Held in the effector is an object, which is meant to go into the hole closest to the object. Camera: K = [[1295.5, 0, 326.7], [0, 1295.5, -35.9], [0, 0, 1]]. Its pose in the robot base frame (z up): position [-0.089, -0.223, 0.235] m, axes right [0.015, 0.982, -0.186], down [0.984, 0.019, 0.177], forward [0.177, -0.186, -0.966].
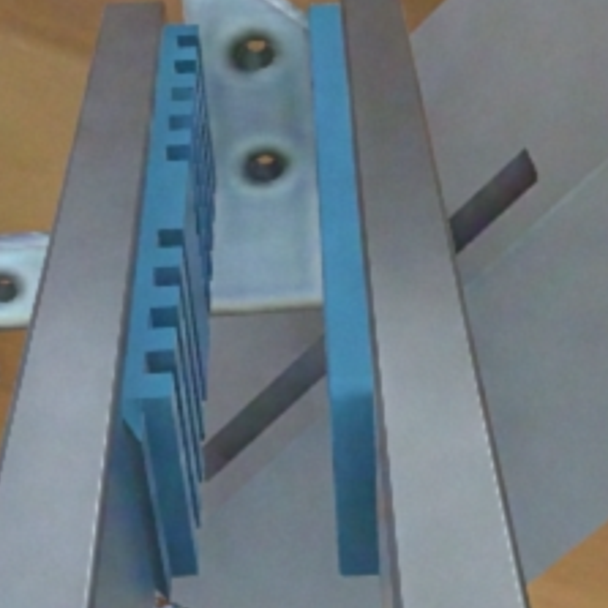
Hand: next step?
Turn the object 7 degrees counterclockwise, as seen from its tail end. Shift the object 5.1 mm closer to the camera. Then push it straight in.

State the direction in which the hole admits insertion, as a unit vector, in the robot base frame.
[0.63, 0.65, -0.42]

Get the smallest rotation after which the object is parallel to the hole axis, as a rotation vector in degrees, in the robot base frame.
[0, 0, 0]

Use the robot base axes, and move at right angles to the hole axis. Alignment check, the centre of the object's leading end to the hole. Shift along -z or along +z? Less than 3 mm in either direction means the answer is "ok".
+z
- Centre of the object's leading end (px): (336, 303)
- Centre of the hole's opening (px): (360, 321)
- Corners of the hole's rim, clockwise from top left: (202, 446), (525, 147), (540, 178), (204, 485)
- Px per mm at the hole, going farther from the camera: 5.1
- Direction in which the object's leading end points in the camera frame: [0.73, 0.55, 0.40]
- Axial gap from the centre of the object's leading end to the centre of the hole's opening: 0.6 mm
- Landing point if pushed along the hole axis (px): (340, 306)
